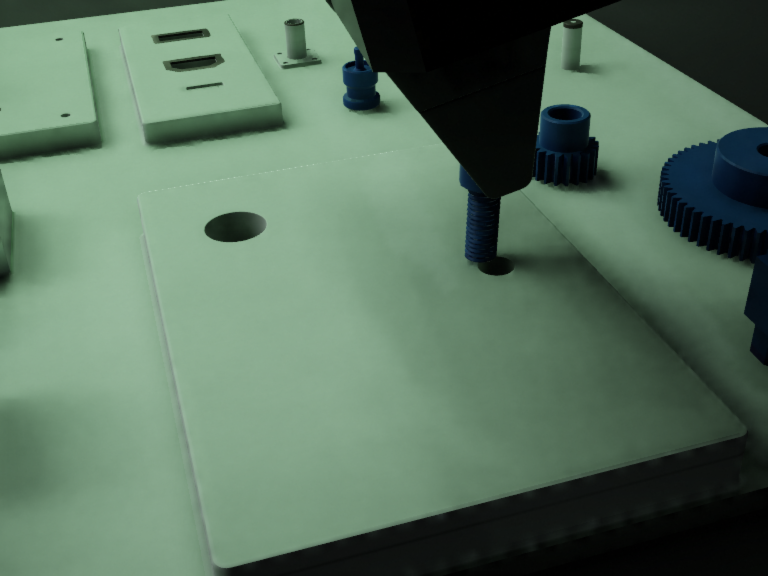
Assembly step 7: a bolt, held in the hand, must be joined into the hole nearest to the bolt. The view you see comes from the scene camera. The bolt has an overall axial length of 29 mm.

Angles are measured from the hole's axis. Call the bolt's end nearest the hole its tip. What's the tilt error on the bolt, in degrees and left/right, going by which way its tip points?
2° left

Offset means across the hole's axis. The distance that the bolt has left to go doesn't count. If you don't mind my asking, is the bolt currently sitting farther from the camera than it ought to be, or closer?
farther

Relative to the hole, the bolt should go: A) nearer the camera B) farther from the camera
A

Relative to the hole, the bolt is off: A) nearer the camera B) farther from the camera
B

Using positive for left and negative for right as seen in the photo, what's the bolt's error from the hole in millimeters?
+4.0 mm

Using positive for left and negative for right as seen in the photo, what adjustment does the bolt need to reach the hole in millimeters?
-4.0 mm

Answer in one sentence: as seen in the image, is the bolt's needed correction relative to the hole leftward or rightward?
Its needed correction is rightward.
